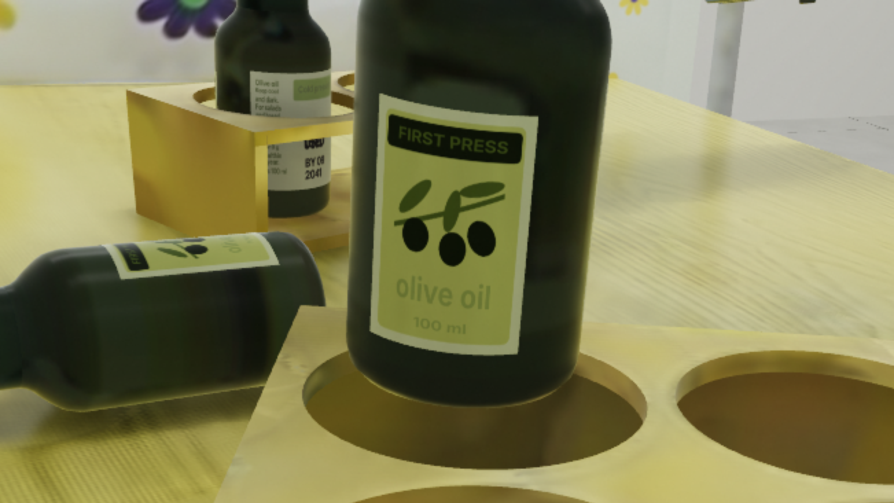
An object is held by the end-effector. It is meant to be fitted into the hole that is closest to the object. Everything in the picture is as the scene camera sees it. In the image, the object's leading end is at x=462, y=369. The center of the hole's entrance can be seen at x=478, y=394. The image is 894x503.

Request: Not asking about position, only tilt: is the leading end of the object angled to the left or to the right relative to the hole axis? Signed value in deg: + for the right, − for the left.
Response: -1
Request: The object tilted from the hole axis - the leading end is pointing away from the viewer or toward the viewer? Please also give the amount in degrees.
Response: Away, 1°
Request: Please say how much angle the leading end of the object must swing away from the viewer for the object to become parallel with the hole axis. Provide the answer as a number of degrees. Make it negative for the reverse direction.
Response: -1
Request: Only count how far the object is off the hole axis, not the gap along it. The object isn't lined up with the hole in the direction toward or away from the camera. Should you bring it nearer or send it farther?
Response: Nearer
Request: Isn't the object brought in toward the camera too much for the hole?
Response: No
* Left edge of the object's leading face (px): x=355, y=362
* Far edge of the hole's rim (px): x=480, y=334
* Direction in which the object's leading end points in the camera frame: [-0.13, 0.91, 0.39]
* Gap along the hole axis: 3 mm
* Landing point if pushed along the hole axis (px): x=462, y=382
